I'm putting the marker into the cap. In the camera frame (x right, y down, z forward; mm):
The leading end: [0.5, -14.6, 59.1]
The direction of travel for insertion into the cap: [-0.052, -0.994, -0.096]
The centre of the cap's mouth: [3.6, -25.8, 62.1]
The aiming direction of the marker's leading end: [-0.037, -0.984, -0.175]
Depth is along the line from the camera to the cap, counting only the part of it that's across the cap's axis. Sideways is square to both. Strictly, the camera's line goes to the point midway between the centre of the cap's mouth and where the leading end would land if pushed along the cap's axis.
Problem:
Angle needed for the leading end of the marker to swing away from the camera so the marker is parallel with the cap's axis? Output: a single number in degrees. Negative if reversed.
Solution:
+5
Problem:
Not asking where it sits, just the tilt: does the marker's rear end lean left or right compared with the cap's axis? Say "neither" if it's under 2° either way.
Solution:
neither
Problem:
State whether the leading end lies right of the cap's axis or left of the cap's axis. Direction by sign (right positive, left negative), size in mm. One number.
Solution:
-3
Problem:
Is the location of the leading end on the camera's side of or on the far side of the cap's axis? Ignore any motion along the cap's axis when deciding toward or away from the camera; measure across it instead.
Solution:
camera's side
